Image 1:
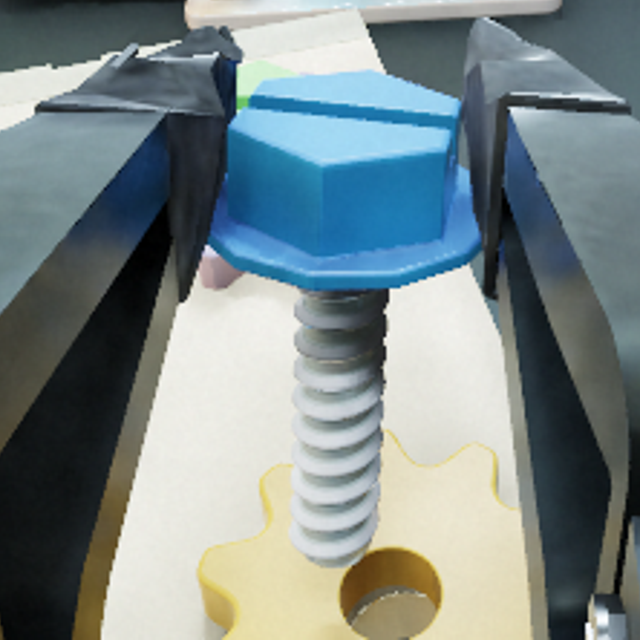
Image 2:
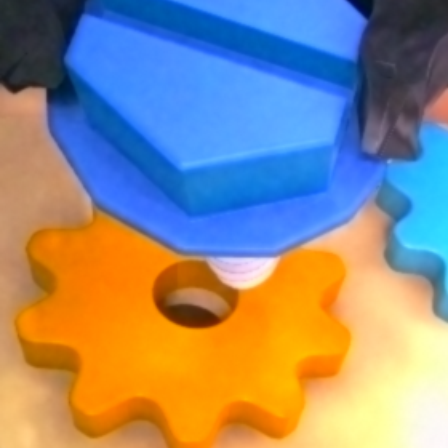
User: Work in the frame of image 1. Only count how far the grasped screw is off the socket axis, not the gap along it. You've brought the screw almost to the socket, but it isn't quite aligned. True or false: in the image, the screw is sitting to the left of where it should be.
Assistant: True
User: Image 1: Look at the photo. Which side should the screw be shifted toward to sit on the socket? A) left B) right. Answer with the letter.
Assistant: B
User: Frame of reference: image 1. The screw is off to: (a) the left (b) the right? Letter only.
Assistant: a
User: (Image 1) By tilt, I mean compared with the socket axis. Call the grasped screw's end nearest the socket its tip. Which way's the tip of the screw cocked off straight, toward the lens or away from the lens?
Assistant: Toward
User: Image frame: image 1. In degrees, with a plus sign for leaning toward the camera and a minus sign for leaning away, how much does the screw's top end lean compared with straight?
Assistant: -15°
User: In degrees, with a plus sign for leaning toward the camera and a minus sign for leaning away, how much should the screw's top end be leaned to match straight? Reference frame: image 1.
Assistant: +15°
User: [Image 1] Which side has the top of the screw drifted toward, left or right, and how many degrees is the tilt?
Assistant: Right, 6°
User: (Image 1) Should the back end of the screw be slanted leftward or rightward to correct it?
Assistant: It should be slanted leftward.
